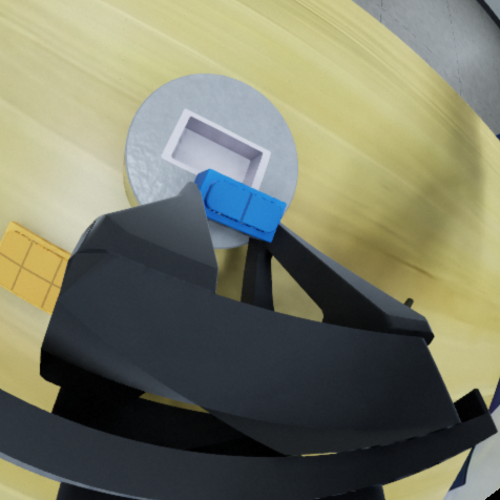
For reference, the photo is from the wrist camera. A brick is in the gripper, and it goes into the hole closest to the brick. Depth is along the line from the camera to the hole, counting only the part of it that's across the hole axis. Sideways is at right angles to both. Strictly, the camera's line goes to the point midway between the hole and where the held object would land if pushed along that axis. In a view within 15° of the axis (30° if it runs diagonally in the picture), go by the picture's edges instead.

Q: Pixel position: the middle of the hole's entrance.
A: (219, 154)

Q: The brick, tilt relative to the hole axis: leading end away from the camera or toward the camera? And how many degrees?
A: away, 6°

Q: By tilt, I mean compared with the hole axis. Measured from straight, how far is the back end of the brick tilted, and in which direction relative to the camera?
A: 6°, toward the camera

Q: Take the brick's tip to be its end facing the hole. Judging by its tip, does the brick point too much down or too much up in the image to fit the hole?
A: up

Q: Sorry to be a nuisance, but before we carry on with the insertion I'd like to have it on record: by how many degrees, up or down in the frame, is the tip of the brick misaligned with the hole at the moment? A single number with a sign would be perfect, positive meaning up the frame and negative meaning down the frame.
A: +4°

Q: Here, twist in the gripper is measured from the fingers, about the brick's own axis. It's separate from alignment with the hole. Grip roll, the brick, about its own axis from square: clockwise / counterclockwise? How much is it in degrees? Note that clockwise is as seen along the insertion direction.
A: 0°

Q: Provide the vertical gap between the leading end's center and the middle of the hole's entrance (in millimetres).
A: 4 mm

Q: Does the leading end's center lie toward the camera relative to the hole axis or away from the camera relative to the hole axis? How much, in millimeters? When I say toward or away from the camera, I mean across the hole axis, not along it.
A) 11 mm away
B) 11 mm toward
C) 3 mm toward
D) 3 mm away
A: B

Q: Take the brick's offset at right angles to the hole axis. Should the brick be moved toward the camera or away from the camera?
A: away from the camera

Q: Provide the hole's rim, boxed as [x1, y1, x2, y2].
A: [170, 115, 263, 194]

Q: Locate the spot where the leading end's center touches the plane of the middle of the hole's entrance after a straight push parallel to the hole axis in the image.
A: (222, 207)

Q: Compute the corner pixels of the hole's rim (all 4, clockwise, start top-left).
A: (190, 115), (263, 152), (248, 194), (170, 157)

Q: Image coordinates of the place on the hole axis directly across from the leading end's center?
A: (222, 152)

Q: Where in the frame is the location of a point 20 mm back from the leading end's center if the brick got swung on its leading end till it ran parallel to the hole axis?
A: (245, 200)
